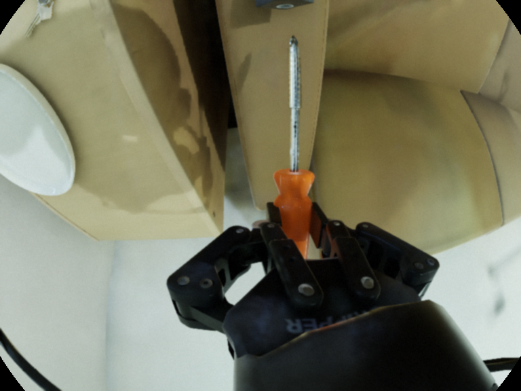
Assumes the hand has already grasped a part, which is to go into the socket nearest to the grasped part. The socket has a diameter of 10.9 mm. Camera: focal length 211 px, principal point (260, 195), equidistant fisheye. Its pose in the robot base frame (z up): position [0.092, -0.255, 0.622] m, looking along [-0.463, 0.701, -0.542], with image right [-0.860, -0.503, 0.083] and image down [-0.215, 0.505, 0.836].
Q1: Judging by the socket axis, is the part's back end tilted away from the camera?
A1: No

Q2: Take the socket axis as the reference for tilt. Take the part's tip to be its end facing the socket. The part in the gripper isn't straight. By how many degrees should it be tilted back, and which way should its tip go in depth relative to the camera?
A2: 20°, tip toward the camera

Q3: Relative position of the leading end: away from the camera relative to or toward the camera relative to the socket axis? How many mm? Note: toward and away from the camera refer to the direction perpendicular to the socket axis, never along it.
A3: Hard to tell from this view: somewhere between 14.0 mm toward and 1.0 mm away. I'd look again from closer, or from another side.

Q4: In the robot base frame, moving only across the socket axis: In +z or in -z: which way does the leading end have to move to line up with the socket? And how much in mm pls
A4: Unclear from this view: probably between 11.0 mm -z and 2.0 mm +z. I'd look again from closer, or from another side.

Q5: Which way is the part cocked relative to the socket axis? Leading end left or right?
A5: Right

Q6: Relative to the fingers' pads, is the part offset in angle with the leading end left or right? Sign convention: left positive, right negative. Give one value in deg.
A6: 1

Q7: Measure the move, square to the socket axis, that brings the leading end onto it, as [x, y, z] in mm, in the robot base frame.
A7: [0.1, 3.7, -7.9]

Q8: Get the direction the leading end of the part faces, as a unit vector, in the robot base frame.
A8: [0.35, -0.69, -0.64]
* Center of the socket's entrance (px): (285, 6)
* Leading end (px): (293, 35)
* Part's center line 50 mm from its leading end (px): (294, 97)
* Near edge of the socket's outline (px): (284, 4)
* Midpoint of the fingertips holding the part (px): (291, 212)
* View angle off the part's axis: 64°
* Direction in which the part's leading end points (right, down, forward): [-0.01, -0.96, -0.29]
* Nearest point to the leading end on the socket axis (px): (288, 36)
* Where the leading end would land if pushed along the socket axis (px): (289, 3)
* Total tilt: 21°
